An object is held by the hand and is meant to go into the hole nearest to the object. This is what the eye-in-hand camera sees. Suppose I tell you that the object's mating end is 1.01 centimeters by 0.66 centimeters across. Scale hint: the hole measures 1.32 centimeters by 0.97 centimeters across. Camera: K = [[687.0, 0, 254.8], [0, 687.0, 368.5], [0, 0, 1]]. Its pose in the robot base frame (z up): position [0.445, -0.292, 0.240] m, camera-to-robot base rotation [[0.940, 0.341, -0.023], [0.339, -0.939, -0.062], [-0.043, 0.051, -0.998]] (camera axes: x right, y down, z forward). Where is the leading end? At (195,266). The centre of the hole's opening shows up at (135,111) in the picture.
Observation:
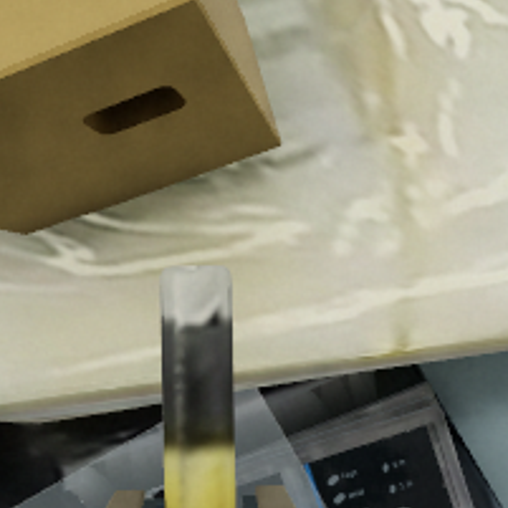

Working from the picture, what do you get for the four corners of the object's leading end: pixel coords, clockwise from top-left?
(158,265), (231,264), (230,267), (162,268)
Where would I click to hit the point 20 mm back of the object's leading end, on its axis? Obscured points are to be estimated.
(199,408)
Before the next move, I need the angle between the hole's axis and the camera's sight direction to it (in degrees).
70
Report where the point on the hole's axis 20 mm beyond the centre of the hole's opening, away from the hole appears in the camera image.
(179,254)
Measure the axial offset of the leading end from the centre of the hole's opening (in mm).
22
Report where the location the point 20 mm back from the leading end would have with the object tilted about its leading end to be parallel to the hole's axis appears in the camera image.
(237,402)
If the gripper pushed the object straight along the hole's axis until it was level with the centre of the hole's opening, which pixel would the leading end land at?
(150,115)
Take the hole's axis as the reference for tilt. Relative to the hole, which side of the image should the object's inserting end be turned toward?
Left
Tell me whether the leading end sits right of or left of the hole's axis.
Right
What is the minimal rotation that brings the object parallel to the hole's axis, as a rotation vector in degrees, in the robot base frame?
[-1, -1, 16]
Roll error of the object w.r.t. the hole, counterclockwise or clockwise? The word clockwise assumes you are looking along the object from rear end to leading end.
Clockwise
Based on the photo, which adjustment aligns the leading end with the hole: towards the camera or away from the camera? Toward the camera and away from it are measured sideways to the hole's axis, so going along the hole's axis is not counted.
Towards
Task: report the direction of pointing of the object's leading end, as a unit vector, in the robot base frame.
[-0.35, 0.93, 0.02]
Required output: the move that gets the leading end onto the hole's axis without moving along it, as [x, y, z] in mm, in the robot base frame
[-1.1, -0.9, 3.0]
